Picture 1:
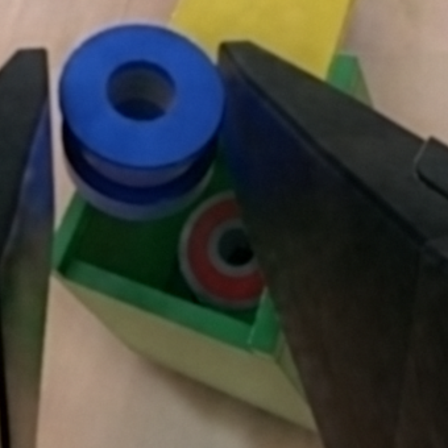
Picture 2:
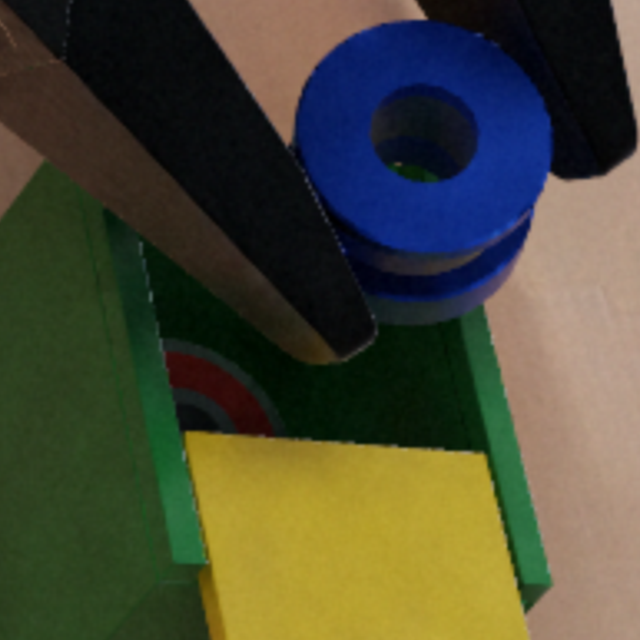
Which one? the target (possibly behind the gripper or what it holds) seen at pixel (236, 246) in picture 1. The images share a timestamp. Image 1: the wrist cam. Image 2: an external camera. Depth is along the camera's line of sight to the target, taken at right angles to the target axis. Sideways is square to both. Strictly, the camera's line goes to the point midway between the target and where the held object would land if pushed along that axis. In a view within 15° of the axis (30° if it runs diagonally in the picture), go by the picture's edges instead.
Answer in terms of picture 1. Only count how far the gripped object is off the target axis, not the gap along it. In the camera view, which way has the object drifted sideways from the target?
To the left
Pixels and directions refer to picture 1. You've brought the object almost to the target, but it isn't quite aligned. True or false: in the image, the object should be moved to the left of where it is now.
False
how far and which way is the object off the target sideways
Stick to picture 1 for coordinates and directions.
4.1 mm left
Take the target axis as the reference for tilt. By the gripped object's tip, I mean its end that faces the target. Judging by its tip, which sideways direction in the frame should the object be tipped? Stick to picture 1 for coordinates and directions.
Right
